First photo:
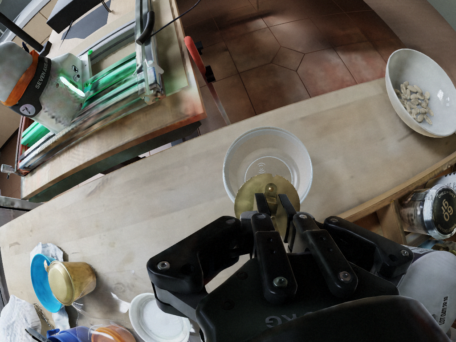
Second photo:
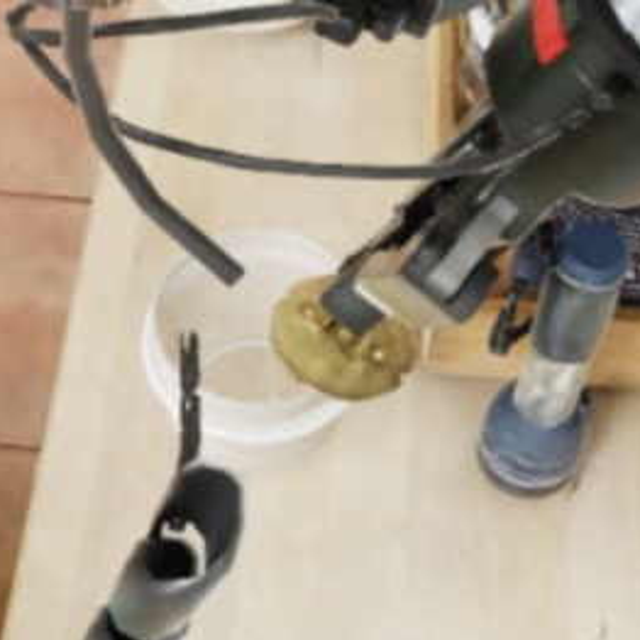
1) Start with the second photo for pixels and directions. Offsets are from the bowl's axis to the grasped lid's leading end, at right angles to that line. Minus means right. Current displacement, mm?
-34.7 mm

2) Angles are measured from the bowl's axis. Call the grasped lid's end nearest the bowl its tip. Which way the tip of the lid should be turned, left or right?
It should be turned to the right.

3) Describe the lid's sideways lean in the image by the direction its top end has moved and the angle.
Right, 9.6°

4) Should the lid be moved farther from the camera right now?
Yes

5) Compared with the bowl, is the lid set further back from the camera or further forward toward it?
Further forward

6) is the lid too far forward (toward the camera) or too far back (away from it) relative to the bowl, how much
too far forward, 12.4 mm
